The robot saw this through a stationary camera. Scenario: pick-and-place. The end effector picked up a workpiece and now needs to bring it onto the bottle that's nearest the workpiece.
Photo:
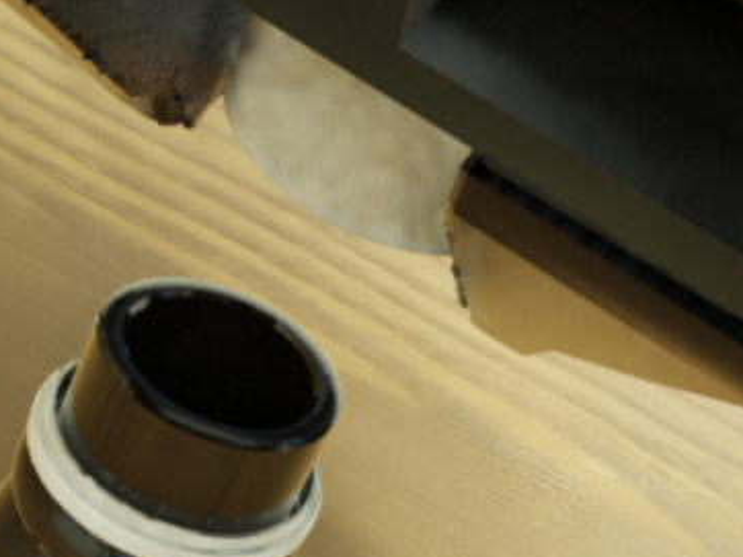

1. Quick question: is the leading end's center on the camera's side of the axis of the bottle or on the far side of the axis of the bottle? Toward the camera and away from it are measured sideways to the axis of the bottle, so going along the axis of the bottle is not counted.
Camera's side

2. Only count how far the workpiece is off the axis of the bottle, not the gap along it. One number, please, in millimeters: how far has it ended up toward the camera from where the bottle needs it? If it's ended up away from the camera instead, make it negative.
+1.6 mm

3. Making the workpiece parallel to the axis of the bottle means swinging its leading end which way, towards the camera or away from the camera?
Towards

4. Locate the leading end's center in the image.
[388, 137]

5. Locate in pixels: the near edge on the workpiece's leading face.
[345, 234]

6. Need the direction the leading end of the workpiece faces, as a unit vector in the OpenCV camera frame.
[-0.38, 0.68, 0.62]

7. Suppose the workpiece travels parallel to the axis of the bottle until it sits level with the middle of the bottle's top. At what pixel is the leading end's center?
[268, 389]

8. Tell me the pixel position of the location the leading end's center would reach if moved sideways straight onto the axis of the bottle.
[339, 104]

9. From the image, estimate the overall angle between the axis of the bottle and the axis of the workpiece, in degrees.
7°
